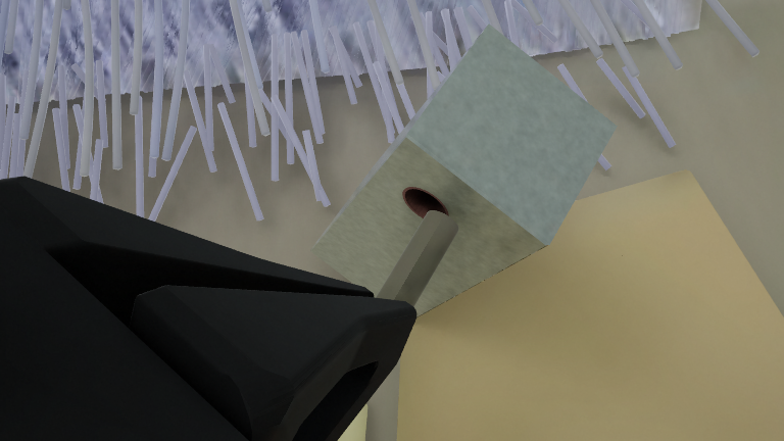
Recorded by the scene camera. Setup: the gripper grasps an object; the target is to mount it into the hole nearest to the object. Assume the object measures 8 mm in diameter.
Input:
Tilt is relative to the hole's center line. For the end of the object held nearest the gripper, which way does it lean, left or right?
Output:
right
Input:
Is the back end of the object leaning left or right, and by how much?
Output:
Right, 3°
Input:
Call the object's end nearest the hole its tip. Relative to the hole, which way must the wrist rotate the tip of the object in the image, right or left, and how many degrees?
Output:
Right, 3 degrees
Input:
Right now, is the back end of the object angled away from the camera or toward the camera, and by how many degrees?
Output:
Away from the camera, 6 degrees
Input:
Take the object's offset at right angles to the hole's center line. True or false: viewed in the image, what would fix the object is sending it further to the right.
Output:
False
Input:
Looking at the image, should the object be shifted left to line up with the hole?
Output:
Yes
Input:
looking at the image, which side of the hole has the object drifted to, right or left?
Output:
right
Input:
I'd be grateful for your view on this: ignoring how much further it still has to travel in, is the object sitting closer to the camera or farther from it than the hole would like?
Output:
closer
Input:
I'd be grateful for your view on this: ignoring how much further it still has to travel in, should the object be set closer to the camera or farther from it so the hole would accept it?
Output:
farther
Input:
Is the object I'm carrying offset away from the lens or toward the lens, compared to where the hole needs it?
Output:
It's offset toward the lens.
